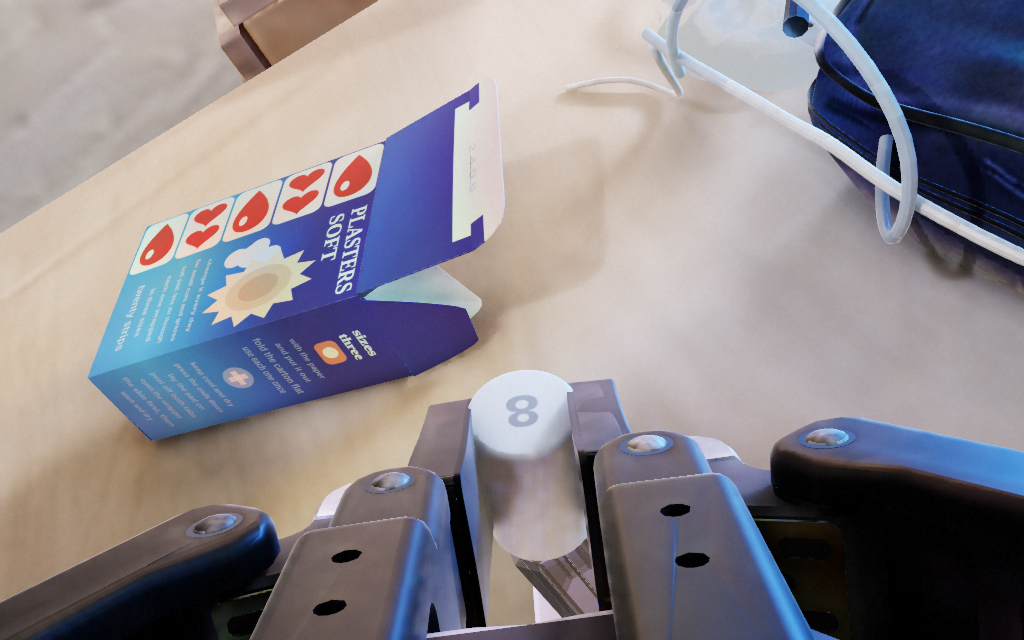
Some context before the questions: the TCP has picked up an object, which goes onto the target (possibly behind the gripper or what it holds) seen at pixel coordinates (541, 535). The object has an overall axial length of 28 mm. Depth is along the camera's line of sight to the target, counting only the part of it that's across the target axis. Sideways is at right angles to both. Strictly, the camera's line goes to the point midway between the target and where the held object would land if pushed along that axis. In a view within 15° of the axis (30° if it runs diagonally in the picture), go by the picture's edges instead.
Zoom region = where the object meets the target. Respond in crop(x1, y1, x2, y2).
crop(410, 340, 710, 640)
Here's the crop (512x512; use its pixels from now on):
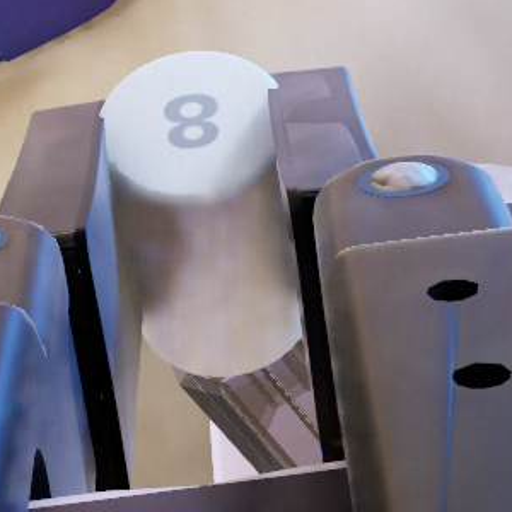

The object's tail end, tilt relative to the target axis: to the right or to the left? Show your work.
Leading end at (224, 297)
20 mm back along its center line: (201, 173)
If it were straight, that would be at (138, 191)
The difference has a component of 59.8 px to the right
At about 11.13 px/mm, that's 59.8 / 11.13 = 5.4 mm
Its tail end leans asin(5.4 / 20) = 16° that way, so its leading end points to the left
Final answer: Right

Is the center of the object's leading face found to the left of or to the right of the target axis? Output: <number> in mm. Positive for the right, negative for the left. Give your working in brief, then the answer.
Leading end at (224, 297), target at (225, 334)
Gap along the axis ≈ 6.1 mm
Pushed straight on, it lands at (248, 326)
Its miss has a component of 22.6 px to the right
Scale that way ≈ 9.97 px/mm
Offset = 22.6 / 9.97 = 2.3 mm
Final answer: 2.3

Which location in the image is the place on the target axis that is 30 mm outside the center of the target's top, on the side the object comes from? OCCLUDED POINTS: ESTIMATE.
(93, 177)

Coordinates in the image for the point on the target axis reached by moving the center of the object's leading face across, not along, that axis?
(201, 305)
